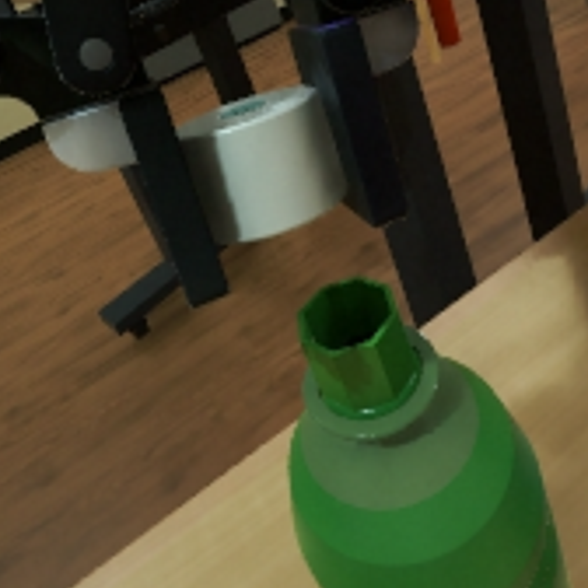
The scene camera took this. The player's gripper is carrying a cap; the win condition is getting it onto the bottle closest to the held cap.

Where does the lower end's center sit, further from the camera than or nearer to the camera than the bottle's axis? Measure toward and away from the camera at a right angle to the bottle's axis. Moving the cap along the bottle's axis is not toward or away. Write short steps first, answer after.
Lower end at [275, 208], bottle at [345, 313]
Gap along the axis ≈ 36.8 mm
Pushed straight on, it lands at [331, 347]
Its miss has a component of 26.0 px nearer to the camera
Scale that way ≈ 3.22 px/mm
Offset = 26.0 / 3.22 = 8.1 mm
=> nearer
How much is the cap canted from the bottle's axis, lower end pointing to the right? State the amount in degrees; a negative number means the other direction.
-3
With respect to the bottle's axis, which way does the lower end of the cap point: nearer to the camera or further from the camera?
nearer
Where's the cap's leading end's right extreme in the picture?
[347, 183]
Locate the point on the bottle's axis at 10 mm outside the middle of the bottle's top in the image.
[332, 279]
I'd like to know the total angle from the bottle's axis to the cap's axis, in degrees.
12
